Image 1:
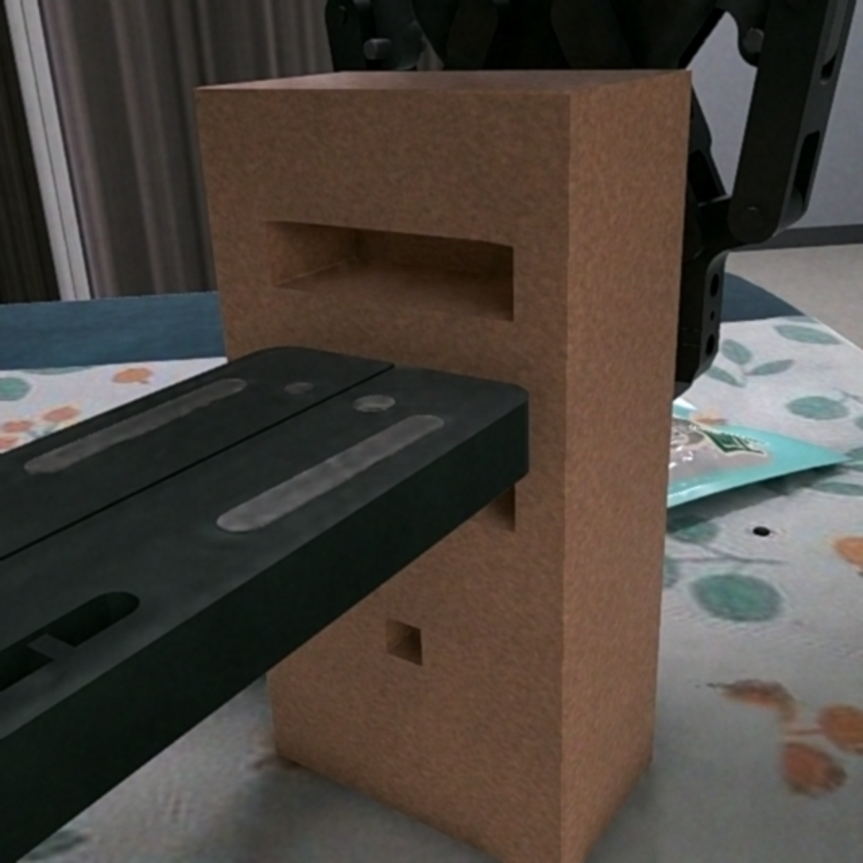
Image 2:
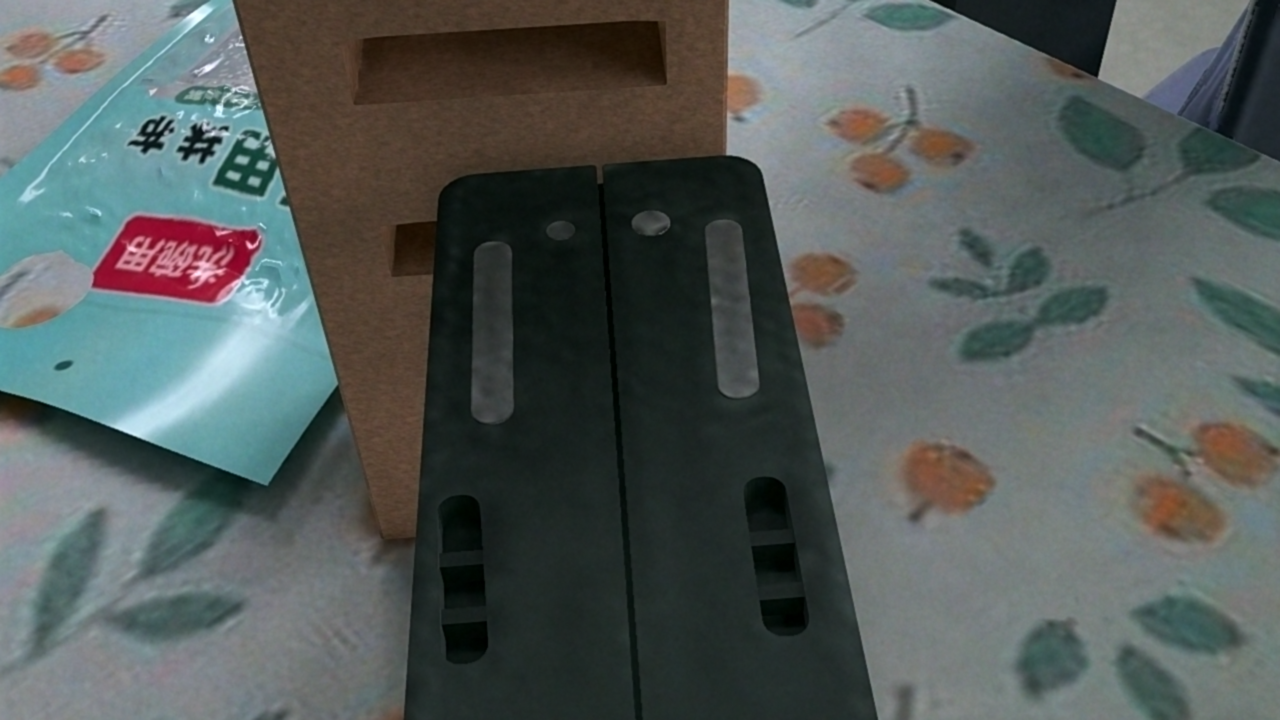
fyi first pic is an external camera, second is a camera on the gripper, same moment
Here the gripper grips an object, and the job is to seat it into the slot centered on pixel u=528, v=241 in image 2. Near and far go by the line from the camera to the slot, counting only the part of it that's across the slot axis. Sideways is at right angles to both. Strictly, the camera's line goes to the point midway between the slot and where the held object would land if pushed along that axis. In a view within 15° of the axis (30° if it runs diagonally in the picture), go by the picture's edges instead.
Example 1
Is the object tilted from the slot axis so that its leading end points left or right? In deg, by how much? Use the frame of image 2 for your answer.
0°

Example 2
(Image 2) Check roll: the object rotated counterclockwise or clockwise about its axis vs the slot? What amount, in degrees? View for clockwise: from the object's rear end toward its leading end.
1° counterclockwise

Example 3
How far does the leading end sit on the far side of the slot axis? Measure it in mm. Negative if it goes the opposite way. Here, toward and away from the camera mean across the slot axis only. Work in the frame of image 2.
-26.1

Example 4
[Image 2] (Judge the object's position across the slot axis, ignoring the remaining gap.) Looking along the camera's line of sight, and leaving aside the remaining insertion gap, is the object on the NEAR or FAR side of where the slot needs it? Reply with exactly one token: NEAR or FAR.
NEAR

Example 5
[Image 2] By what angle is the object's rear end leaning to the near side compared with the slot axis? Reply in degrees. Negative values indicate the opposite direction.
0

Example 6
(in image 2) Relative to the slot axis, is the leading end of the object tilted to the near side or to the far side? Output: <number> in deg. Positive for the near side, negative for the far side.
0
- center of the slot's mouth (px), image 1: (393, 469)
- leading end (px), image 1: (401, 398)
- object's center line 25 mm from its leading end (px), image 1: (313, 445)
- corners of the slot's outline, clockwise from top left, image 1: (284, 412), (515, 467), (515, 533), (290, 470)
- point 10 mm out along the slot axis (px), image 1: (364, 486)
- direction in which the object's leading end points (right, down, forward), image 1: [0.57, -0.34, 0.75]
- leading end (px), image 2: (601, 192)
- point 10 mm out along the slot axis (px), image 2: (528, 272)
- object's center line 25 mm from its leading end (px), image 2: (607, 278)
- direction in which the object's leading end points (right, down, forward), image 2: [-0.07, -0.71, 0.70]
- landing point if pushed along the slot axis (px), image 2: (597, 140)
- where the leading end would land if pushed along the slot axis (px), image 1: (451, 371)
